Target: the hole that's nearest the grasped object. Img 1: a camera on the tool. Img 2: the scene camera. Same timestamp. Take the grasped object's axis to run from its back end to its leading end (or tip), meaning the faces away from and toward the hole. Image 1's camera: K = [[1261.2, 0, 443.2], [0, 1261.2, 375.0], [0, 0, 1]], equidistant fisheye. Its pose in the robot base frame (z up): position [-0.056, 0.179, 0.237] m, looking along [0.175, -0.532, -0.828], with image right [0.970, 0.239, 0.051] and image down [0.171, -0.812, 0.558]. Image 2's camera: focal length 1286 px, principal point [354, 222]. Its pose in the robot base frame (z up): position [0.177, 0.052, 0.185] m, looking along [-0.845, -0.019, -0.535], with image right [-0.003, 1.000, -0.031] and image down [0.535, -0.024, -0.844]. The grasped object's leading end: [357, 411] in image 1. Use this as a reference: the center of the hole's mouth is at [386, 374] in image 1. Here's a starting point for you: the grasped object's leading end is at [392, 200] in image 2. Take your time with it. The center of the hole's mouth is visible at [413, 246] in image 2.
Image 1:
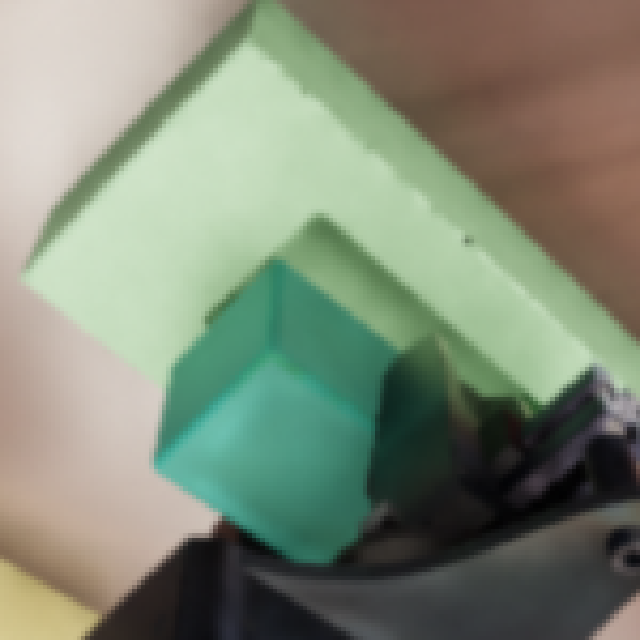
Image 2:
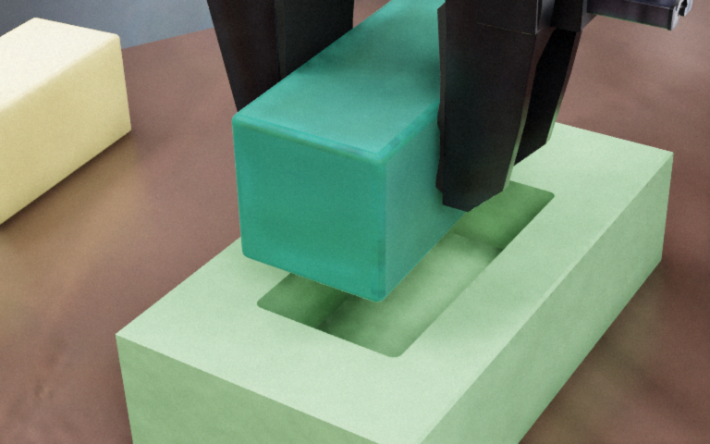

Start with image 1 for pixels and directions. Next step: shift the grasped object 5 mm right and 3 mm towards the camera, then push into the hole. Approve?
No. Turn the grasped object 2° clockwise, as seen from its back end. Then make that move, and guide it straight in.
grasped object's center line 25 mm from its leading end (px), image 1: [359, 502]
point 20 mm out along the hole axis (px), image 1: [388, 442]
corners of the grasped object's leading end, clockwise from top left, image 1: [277, 252], [536, 453], [425, 546], [167, 367]
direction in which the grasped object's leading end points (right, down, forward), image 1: [-0.07, -0.55, 0.83]
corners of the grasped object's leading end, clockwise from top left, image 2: [237, 258], [402, 114], [529, 148], [380, 307]
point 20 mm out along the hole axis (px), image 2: [413, 154]
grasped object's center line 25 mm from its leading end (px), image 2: [393, 81]
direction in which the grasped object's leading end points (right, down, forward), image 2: [0.01, 0.84, 0.55]
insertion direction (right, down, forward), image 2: [0.03, 0.84, 0.54]
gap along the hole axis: 8 mm
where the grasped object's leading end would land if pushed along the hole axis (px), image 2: [393, 233]
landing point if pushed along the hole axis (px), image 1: [357, 387]
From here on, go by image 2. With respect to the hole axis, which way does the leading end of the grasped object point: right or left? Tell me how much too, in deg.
left, 1°
